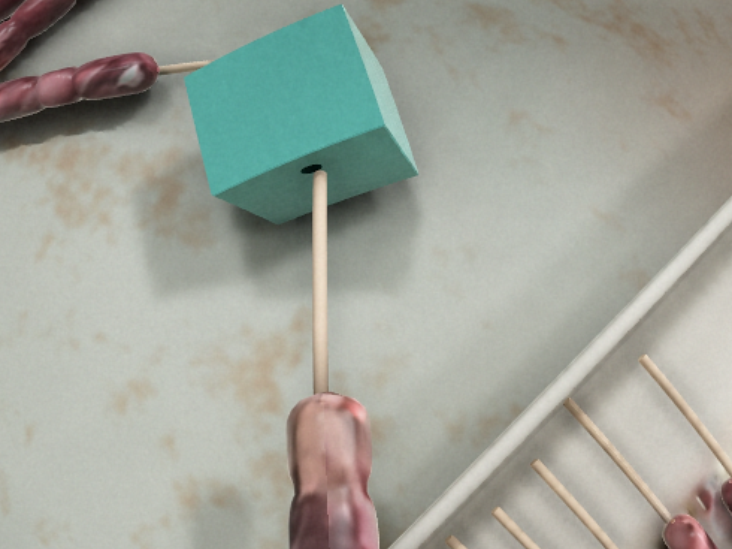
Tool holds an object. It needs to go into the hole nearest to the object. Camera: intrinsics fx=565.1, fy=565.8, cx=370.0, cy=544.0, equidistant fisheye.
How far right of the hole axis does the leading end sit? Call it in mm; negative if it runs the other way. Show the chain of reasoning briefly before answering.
Leading end at [319, 173], hole at [311, 169]
Gap along the axis ≈ 2.9 mm
Pushed straight in, it lands at [317, 165]
Its miss has a component of 7.0 px right
Scale that way ≈ 3.25 px/mm
Offset = 7.0 / 3.25 = 2.2 mm
Final answer: +2.2
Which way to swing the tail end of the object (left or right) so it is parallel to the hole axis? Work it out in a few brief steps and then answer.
Leading end at [319, 173]
50 mm back along its center line: [323, 317]
If it were straight, that would be at [361, 320]
The difference has a component of 35.0 px left
At about 3.49 px/mm, that's 35.0 / 3.49 = 10.0 mm
Its tail end leans asin(10.0 / 50) = 12° that way, so its leading end points right
Final answer: right
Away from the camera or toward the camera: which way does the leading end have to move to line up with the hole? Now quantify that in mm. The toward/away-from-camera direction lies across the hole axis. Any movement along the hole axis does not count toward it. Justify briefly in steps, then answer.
Leading end at [319, 173], hole at [311, 169]
Gap along the axis ≈ 2.9 mm
Pushed straight in, it lands at [317, 165]
Its miss has a component of 2.2 px toward the camera
Scale that way ≈ 1.26 px/mm
Offset = 2.2 / 1.26 = 1.7 mm
Final answer: 1.7 mm away
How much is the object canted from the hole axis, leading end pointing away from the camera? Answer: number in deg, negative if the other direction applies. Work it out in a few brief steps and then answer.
If it were straight, the object would be seen about 66° from end-on
It's seen about 54° from end-on
Its tail end leans 66 - 54 = 12° toward the camera, so its leading end points away from the camera
Final answer: +12
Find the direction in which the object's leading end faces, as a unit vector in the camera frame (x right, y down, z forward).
[-0.05, -1.00, -0.04]
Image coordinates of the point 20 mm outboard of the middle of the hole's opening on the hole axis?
[327, 224]
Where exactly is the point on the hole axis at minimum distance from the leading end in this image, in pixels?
[313, 176]
